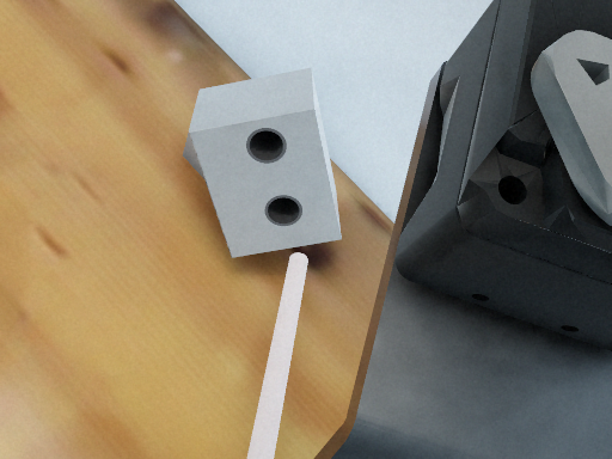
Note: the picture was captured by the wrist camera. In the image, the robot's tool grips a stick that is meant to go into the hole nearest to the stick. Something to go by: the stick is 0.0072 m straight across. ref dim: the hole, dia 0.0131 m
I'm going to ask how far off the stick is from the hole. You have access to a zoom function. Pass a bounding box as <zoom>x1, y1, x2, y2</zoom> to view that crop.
<zoom>240, 190, 380, 330</zoom>
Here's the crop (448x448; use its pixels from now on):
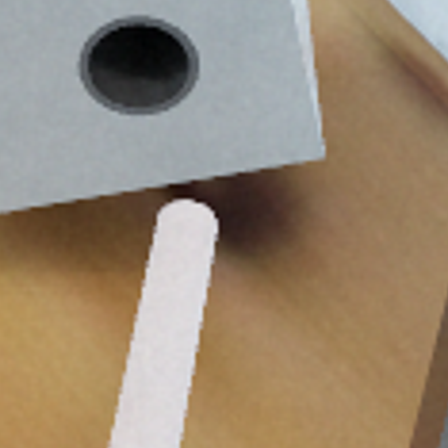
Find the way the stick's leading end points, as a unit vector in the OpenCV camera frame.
[0.11, -0.58, 0.81]
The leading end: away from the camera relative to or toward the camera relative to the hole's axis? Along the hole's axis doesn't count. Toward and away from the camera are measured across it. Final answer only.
Away
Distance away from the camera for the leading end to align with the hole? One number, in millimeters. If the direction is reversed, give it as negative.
-3.6
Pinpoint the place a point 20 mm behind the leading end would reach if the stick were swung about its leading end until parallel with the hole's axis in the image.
x=190, y=334
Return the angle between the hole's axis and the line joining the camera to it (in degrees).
35
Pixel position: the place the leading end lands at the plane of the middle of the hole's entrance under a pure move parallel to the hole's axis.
x=185, y=88
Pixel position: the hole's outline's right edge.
x=189, y=66
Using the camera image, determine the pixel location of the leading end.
x=188, y=221
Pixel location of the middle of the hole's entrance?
x=139, y=66
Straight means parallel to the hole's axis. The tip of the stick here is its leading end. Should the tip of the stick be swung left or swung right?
It should be swung left.
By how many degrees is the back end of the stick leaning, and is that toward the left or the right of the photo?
8°, toward the left.
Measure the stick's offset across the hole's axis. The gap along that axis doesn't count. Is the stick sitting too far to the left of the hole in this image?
No
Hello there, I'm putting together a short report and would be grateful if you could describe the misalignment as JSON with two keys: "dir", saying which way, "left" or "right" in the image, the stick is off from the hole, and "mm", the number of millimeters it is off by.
{"dir": "right", "mm": 6.0}
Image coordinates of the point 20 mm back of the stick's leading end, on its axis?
x=166, y=330
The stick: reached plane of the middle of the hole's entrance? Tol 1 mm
No
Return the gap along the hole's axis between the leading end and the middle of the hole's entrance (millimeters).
27.5
